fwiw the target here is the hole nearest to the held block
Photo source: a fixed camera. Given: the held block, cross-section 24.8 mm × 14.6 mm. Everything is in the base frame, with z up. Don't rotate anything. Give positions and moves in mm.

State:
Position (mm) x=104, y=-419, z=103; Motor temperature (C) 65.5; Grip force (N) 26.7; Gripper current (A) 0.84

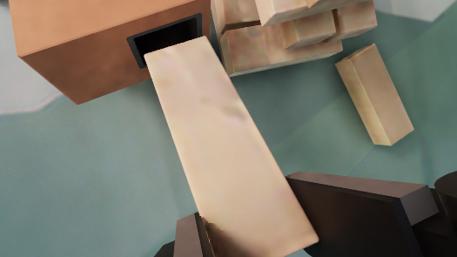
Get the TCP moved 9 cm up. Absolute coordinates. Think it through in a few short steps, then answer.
Now at x=104, y=-419, z=103
Move by x=0, y=0, z=90
x: 104 + 0 = 104
y: -419 + 0 = -419
z: 103 + 90 = 193
Answer: x=104, y=-419, z=193
